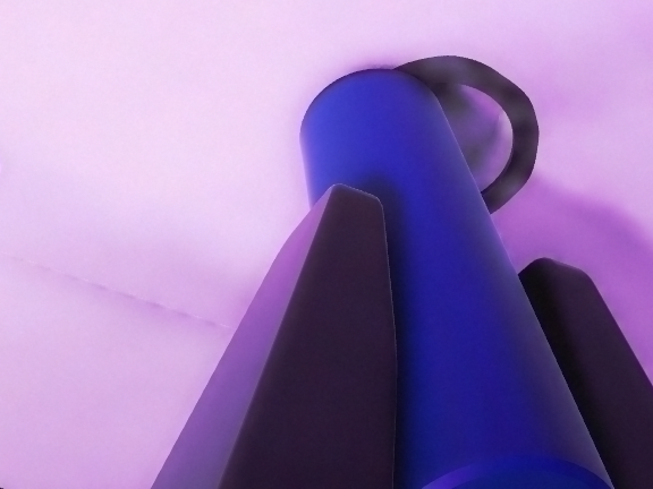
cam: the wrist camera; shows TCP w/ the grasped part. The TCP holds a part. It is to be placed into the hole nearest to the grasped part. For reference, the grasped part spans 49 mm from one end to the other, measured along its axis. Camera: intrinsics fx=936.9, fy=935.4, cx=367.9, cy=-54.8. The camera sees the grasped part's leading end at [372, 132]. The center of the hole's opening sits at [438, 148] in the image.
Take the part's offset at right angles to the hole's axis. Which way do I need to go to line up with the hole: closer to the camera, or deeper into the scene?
Deeper into the scene.
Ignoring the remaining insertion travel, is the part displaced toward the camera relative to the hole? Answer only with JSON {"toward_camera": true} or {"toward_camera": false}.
{"toward_camera": true}
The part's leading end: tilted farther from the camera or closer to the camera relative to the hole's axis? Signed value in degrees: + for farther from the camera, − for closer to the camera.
3
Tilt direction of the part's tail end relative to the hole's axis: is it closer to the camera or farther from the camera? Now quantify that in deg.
Closer, 3 deg
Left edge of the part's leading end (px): [300, 148]
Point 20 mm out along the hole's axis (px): [467, 278]
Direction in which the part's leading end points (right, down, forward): [-0.15, -0.32, 0.94]
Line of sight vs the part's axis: 31 deg
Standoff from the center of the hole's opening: 0.16 cm
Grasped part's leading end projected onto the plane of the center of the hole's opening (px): [371, 123]
